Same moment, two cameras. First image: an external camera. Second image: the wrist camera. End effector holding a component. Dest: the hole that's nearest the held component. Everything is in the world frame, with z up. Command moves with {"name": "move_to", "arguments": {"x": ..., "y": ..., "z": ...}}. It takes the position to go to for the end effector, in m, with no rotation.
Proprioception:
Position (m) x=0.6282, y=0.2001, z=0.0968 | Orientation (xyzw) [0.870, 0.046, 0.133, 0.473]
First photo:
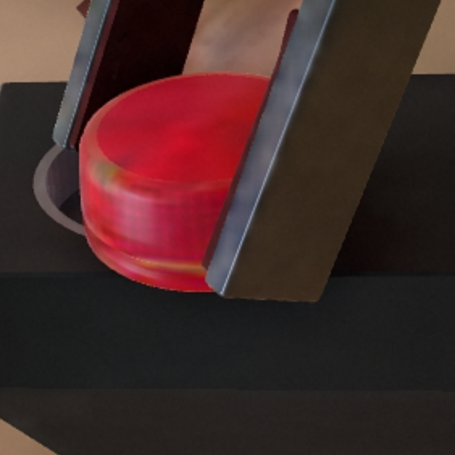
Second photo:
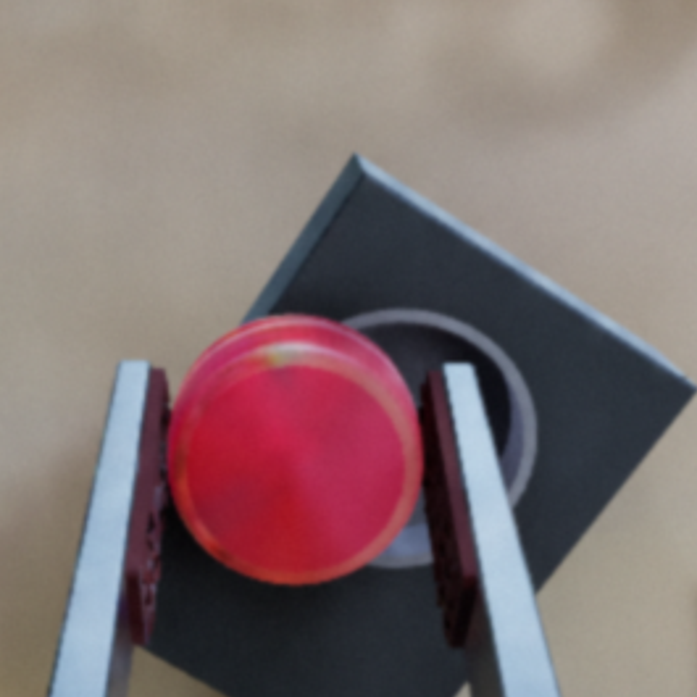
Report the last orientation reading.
[0.870, 0.046, 0.133, 0.473]
